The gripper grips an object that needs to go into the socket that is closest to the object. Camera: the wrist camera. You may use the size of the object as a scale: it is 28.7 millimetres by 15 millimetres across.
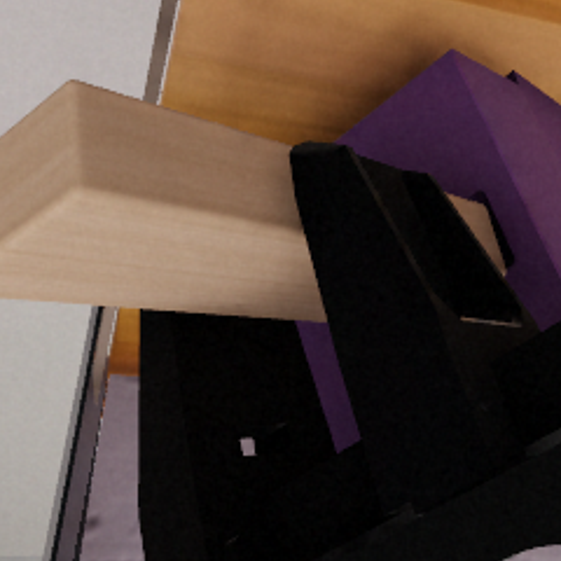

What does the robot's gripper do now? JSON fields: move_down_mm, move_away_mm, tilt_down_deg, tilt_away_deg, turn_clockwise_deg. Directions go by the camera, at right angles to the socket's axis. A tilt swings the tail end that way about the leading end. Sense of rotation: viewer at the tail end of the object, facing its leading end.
{"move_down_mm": -0.9, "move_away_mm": 0.3, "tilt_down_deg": 0, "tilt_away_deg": 0, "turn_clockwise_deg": -7}
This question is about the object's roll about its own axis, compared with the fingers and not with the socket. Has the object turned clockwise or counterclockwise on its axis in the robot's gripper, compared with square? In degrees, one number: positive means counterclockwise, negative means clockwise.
-7
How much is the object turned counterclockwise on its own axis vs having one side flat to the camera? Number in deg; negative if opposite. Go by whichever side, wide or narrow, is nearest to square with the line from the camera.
30
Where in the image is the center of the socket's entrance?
(441, 262)
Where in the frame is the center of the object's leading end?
(439, 267)
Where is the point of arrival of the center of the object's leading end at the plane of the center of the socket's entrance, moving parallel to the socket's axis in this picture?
(441, 267)
